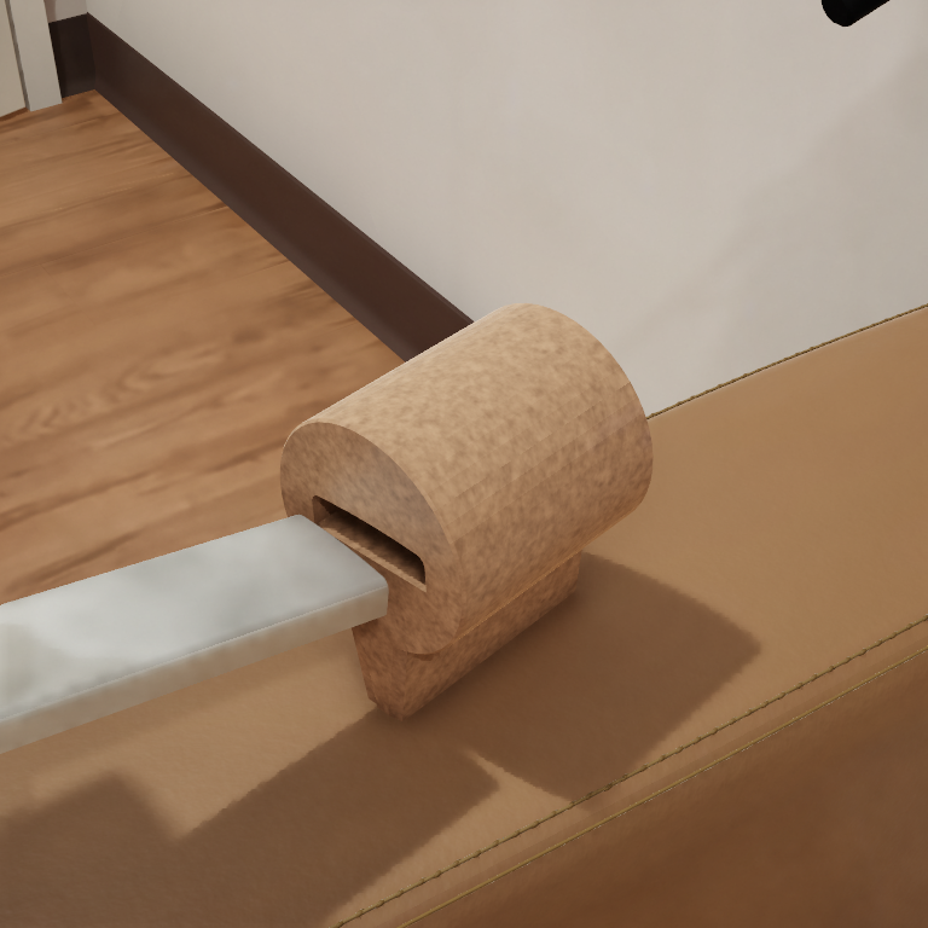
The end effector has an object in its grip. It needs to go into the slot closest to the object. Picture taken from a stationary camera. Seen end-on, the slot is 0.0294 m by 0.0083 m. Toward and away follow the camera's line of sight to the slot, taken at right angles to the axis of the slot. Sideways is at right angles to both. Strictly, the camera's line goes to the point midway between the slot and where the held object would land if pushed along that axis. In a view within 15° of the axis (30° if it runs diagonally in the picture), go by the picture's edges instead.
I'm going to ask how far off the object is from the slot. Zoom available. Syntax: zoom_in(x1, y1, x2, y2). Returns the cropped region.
zoom_in(0, 368, 560, 928)
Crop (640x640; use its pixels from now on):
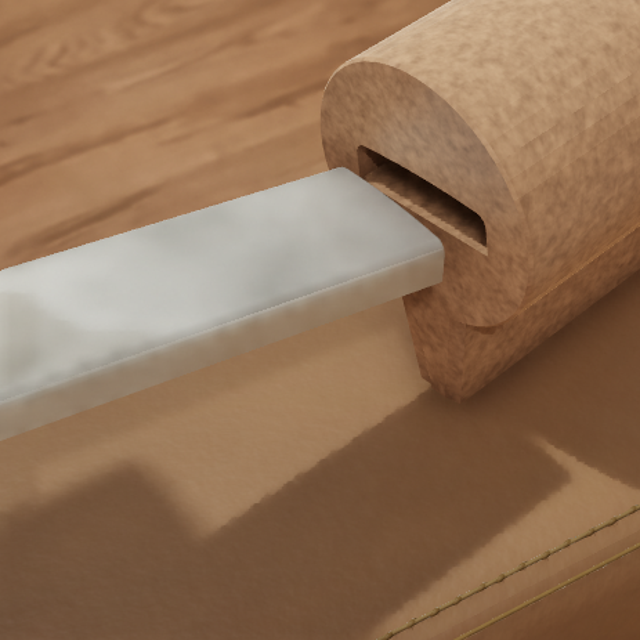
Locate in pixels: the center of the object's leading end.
(391, 218)
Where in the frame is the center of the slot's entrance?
(420, 196)
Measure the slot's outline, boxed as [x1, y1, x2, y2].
[357, 147, 487, 256]
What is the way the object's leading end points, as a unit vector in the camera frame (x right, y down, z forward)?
[0.77, -0.23, 0.60]
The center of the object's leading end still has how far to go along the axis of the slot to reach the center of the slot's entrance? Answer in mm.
5 mm
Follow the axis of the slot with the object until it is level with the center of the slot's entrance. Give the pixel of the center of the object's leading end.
(413, 204)
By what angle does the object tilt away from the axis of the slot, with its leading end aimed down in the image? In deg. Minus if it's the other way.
13
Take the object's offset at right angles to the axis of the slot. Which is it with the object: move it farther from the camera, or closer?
Move it closer to the camera, 3 mm.
